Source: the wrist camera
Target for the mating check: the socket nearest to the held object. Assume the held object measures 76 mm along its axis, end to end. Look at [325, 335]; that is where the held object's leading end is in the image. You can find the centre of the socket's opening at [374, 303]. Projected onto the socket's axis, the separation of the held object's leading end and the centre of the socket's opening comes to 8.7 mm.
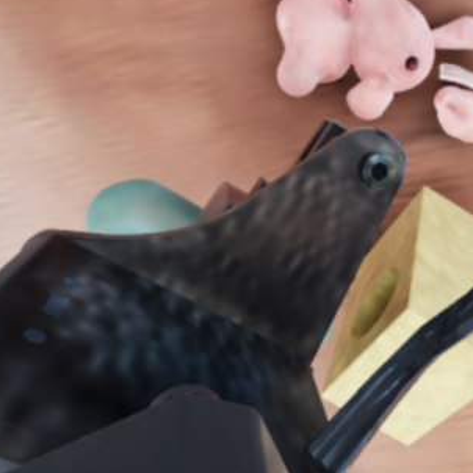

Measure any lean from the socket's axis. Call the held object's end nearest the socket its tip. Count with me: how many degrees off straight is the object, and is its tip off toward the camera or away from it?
10 degrees, away from the camera.

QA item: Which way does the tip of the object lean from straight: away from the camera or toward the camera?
The tip leans 10° away from the camera.

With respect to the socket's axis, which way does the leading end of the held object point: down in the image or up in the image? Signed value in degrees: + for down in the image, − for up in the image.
1

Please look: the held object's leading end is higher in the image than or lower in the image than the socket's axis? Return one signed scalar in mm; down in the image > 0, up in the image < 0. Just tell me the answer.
15.7

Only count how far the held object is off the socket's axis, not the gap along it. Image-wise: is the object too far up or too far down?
Too far down

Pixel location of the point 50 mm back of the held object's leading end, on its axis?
[182, 248]

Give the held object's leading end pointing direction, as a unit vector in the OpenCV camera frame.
[0.79, 0.56, 0.26]

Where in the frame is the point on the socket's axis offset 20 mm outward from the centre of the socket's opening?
[319, 271]

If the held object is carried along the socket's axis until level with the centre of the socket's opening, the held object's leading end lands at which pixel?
[350, 349]
